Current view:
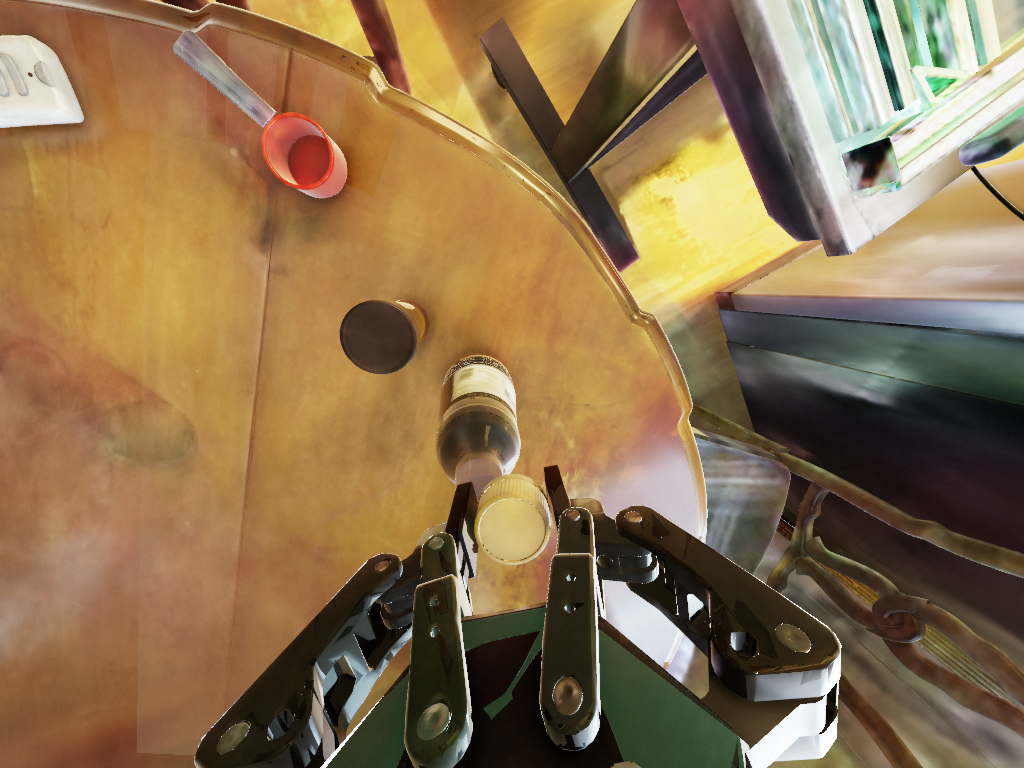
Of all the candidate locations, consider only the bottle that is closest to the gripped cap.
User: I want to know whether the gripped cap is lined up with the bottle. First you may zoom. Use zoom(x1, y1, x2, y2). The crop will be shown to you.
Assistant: zoom(400, 420, 580, 600)
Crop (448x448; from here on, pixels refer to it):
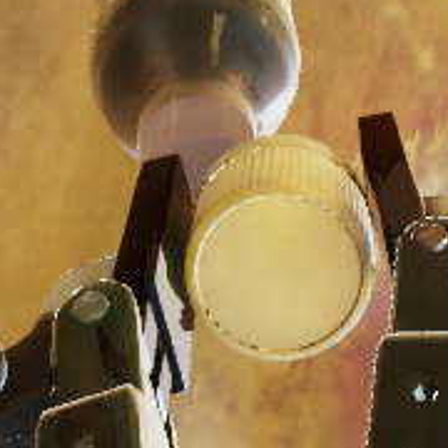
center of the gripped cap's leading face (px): [281, 218]
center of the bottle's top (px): [205, 192]
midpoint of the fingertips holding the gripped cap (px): [276, 178]
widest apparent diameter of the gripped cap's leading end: 175 px
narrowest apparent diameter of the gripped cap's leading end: 166 px
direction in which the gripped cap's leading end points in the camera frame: [0.01, -0.14, 0.99]
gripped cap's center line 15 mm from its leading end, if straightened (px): [290, 271]
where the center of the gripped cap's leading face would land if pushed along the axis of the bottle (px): [275, 187]
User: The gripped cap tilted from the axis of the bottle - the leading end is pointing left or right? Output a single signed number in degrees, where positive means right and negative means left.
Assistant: 6
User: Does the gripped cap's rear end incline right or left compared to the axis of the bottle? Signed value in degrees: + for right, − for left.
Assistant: -6
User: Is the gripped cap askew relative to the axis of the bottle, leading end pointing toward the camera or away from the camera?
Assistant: away
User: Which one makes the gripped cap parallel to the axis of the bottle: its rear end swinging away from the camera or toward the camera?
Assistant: away
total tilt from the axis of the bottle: 10°
